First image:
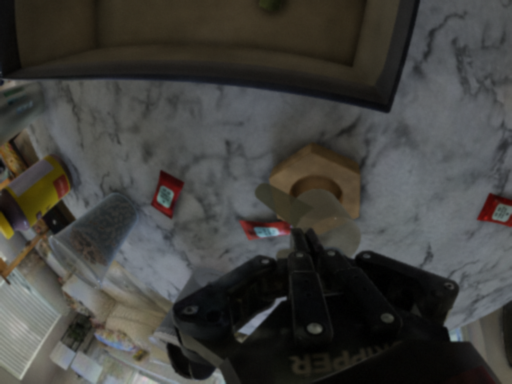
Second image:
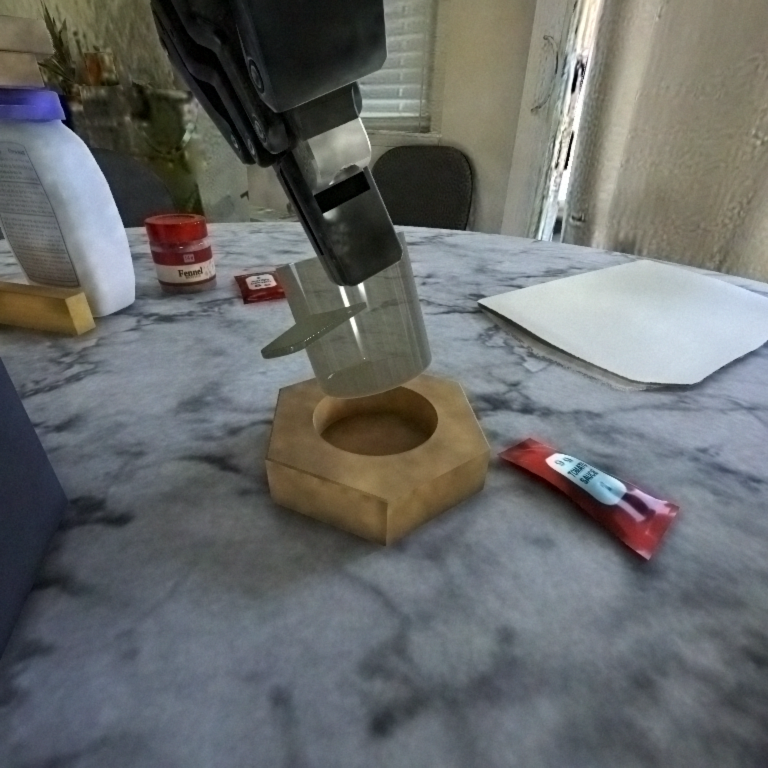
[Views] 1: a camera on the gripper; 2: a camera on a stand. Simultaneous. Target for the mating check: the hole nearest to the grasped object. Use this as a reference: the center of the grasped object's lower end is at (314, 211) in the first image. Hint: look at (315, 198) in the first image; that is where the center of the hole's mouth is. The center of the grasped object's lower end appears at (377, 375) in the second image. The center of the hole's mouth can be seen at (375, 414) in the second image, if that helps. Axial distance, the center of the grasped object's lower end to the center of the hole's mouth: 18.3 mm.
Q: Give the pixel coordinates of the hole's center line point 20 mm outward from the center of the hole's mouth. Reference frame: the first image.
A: (314, 212)
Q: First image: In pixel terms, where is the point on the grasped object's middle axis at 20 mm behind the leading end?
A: (320, 223)
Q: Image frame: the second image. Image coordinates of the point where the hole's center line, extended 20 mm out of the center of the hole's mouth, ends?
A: (376, 371)
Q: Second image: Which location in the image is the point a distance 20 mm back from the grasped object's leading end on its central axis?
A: (362, 325)
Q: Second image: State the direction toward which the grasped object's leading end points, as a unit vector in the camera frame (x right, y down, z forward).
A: [0.27, 0.91, 0.32]
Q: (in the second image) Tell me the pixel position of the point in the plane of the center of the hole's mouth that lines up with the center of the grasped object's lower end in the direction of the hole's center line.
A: (376, 415)
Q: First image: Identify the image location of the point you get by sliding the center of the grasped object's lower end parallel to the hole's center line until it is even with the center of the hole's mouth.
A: (315, 198)
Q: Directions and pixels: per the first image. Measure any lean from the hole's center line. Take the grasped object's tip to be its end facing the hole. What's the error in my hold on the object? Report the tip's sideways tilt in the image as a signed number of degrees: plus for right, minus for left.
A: -18.0°
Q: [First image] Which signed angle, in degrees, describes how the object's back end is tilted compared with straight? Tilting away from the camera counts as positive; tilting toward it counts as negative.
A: -10.1°
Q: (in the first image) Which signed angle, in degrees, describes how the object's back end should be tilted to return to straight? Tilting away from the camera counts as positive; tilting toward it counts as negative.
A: +10.1°
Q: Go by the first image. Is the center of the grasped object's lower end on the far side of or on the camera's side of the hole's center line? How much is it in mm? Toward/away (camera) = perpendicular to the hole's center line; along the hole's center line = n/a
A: 0.1 mm to the far side
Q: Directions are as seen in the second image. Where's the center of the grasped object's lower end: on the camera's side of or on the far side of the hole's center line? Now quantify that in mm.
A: 0.3 mm to the camera's side
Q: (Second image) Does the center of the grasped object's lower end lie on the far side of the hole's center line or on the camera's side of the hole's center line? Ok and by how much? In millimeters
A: 0.3 mm to the camera's side
